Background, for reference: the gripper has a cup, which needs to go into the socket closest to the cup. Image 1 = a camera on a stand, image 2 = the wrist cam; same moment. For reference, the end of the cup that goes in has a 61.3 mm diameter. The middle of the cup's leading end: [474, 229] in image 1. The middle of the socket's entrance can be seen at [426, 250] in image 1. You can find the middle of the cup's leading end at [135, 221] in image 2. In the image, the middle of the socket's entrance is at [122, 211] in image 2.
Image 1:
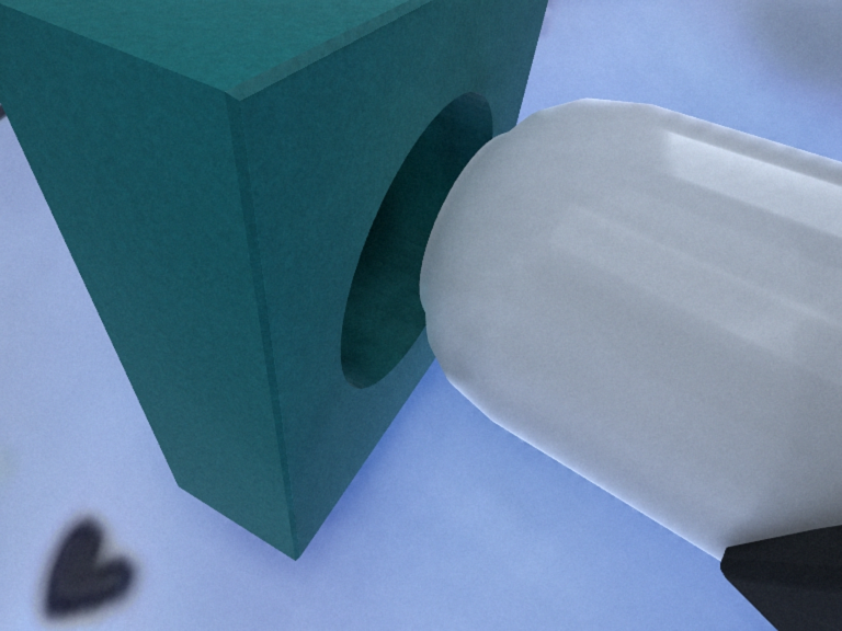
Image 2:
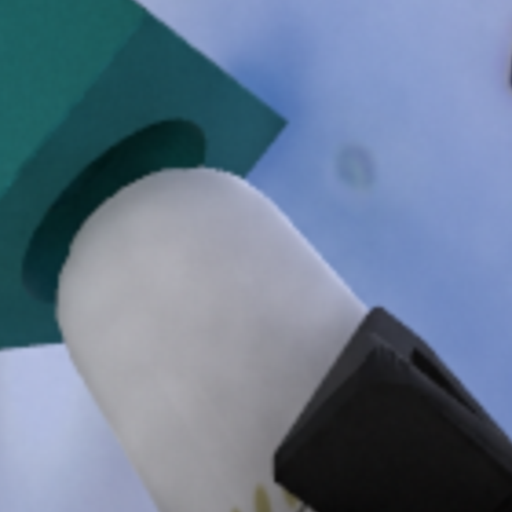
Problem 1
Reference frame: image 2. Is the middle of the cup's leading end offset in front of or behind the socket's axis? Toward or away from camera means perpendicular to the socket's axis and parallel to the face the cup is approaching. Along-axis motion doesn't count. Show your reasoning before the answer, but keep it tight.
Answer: Image 2: leading end at [135, 221], socket at [122, 211]
Image 1: leading end at [474, 229], socket at [426, 250]
Let g be the gap along the axis, d the offset away from image 2's camera, and s the offset to the right in image 2
s ≈ 0.6 mm
In image 2 it looks 4.1 mm out along the axis: 0.9 g + 0.43 d = 4.1
In image 1 it looks -7.5 mm across the axis (down is positive): 0.9 d - 0.45 s = -7.5
Solving: g = 8.4 mm, d = -8.0 mm
=> in front

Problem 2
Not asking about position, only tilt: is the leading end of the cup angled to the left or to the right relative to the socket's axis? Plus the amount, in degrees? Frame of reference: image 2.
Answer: 8 deg right
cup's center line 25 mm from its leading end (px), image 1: [592, 283]
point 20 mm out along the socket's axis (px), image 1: [514, 288]
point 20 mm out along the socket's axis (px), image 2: [170, 260]
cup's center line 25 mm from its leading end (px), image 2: [189, 295]
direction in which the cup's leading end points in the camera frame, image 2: [-0.61, -0.64, 0.47]
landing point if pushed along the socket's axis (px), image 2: [114, 201]
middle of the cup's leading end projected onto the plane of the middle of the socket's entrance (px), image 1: [437, 213]

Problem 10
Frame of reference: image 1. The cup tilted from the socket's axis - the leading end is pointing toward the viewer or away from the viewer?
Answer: away

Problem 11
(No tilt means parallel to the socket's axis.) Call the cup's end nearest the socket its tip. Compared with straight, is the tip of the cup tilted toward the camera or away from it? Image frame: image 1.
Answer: The tip is tilted 7° away from the camera.
